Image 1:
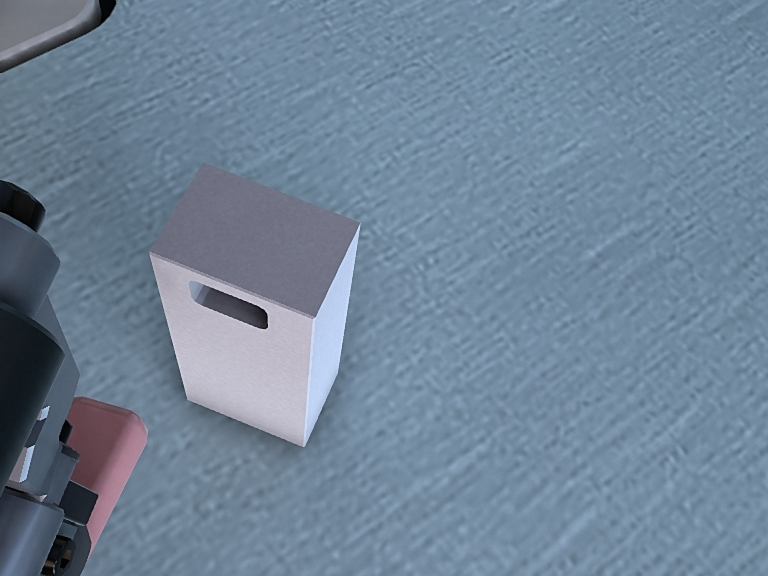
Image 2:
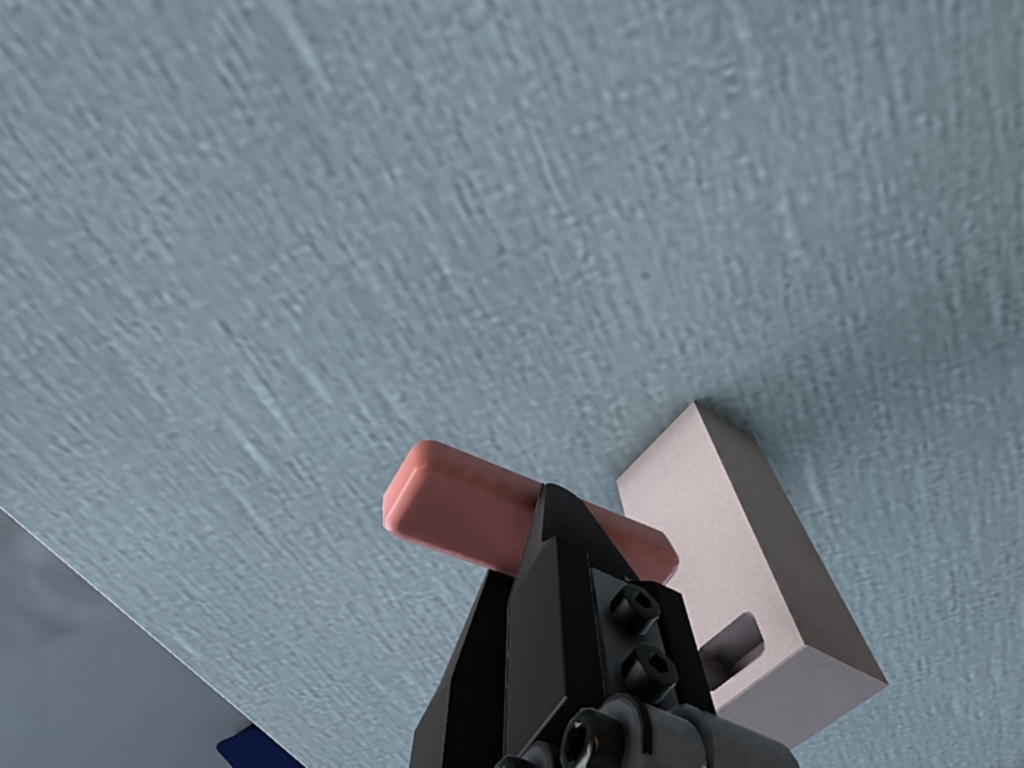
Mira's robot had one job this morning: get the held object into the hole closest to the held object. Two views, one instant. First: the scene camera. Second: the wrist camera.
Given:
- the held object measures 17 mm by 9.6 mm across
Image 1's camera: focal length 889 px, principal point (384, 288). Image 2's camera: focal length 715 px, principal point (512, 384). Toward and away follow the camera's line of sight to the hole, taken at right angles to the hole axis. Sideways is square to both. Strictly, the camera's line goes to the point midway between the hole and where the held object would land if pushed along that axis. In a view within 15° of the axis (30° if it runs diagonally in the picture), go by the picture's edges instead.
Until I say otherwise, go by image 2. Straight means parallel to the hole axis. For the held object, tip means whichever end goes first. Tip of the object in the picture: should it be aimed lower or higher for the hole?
lower
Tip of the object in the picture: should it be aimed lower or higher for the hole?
lower
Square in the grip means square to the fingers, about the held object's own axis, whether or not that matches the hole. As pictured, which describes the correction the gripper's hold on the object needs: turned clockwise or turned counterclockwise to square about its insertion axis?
It needs to be turned clockwise.
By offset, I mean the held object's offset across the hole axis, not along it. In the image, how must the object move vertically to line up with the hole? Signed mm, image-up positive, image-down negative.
-7 mm
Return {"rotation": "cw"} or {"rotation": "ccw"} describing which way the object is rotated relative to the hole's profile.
{"rotation": "ccw"}
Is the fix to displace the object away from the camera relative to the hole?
Yes
